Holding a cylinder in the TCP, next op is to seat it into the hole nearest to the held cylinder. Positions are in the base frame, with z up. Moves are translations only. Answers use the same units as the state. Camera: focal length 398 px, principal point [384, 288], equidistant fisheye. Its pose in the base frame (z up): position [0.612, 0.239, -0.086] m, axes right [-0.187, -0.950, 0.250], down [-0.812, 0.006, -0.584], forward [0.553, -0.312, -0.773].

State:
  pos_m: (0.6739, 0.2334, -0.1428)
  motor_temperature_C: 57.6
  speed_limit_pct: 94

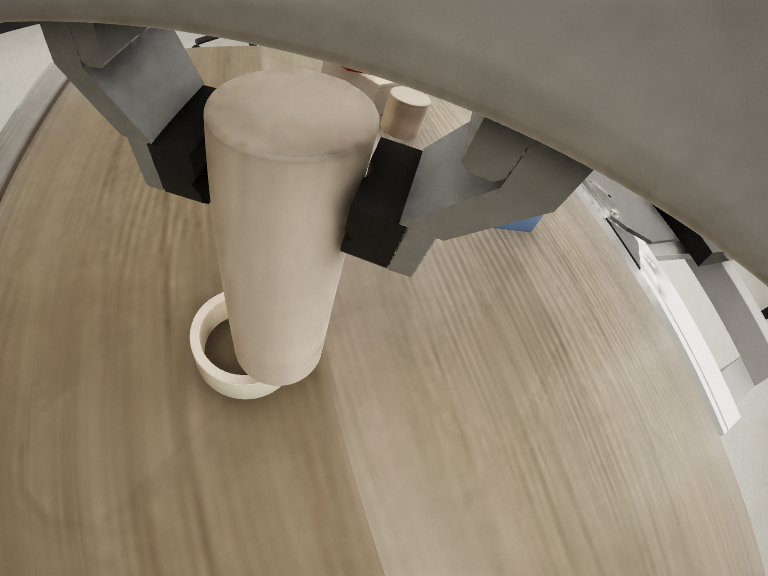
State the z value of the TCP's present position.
-0.1428 m
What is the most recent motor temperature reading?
57.6 C
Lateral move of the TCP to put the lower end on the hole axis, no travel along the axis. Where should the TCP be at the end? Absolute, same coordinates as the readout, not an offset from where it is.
(0.6830, 0.2452, -0.1428)
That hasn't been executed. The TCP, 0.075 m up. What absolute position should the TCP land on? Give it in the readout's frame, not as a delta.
(0.6739, 0.2334, -0.0678)
